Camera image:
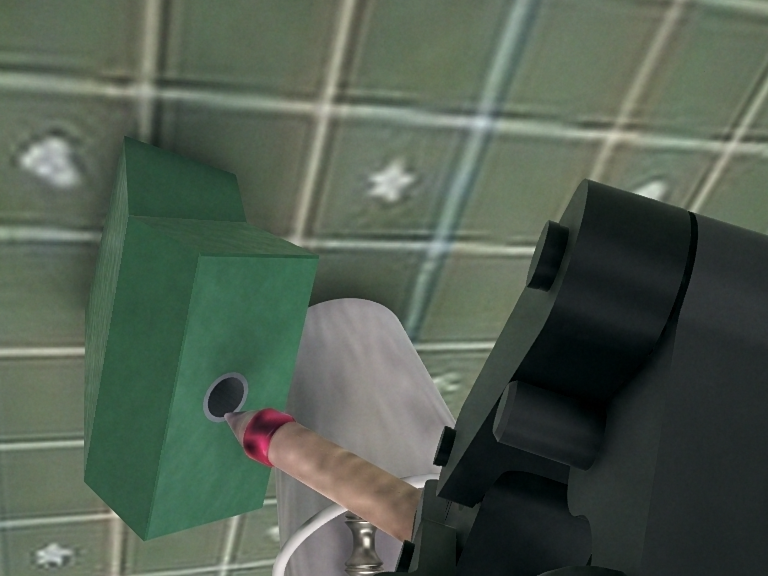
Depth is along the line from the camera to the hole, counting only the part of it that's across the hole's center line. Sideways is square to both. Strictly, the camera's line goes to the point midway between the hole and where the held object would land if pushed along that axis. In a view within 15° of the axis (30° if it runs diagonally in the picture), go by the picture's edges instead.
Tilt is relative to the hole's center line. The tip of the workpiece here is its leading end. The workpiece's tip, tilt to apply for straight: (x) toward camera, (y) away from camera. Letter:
y
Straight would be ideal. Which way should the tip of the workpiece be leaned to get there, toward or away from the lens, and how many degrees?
Away from the lens, 4.3°
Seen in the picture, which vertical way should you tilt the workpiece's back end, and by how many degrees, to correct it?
Down, 5.2°
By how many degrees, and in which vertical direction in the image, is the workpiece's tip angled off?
5.2° down
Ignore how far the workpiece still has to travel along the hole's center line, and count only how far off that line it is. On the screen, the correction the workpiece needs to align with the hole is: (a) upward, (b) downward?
(a) upward
